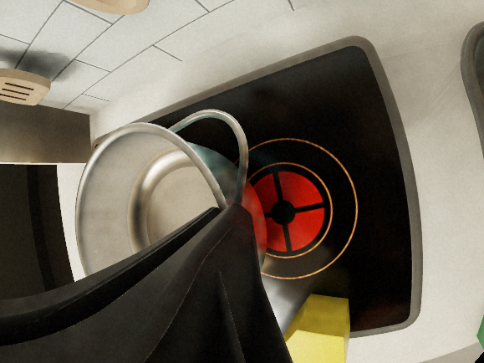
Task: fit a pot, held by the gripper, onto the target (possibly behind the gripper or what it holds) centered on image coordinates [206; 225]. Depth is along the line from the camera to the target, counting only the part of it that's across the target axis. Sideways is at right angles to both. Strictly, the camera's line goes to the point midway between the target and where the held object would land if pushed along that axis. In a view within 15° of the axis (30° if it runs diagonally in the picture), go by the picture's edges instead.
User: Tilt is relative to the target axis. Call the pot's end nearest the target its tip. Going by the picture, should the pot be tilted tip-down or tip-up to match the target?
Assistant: tip-up
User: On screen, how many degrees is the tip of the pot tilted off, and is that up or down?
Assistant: 4.1°, down
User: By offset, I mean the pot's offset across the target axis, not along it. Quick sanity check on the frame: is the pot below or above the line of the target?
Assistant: Above
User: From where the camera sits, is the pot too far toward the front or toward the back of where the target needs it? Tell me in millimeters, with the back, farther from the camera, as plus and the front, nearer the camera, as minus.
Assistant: +1.3 mm
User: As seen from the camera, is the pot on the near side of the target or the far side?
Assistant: far
